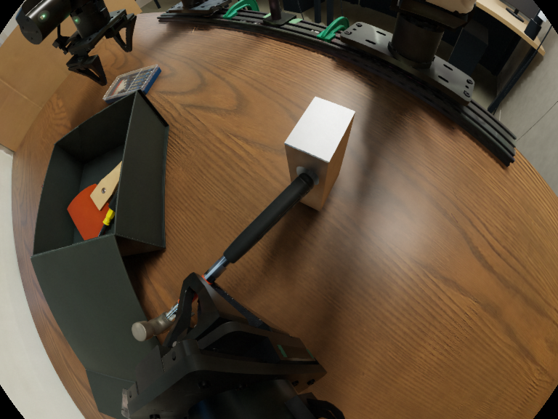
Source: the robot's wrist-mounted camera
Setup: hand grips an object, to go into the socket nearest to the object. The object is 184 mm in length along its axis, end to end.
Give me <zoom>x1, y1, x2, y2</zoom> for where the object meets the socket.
<zoom>240, 150, 350, 260</zoom>
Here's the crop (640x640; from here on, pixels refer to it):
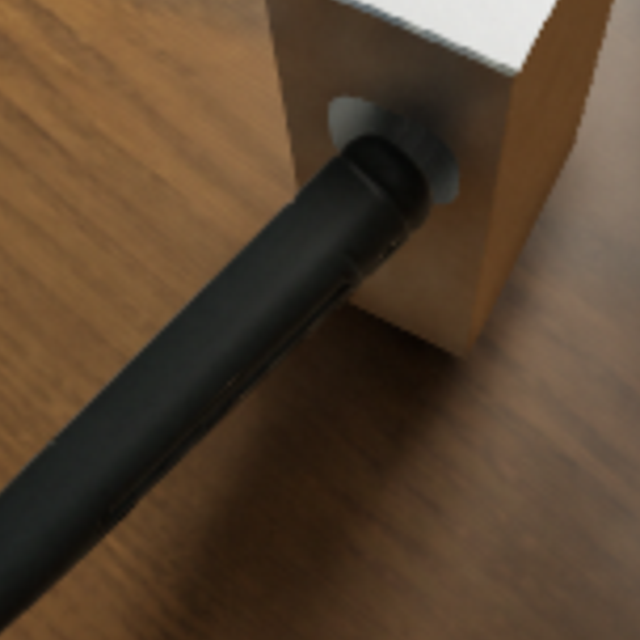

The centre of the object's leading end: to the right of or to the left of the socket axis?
Right

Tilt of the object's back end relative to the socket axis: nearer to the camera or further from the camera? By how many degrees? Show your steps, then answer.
If it were straight, the object would be seen about 67° from end-on
It's seen about 81° from end-on
Its back end leans 81 - 67 = 14° further from the camera, so its leading end points nearer to the camera
Answer: 14° further

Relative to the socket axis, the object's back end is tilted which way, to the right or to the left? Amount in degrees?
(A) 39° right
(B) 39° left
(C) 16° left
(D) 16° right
C

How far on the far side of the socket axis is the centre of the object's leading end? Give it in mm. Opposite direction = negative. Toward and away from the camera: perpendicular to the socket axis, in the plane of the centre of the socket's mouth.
-5.6
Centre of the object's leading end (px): x=410, y=160
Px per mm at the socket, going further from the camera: 3.1
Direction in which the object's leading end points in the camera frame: [0.71, -0.70, -0.05]
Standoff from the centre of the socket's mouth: 2.1 mm
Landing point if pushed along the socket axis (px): x=417, y=146
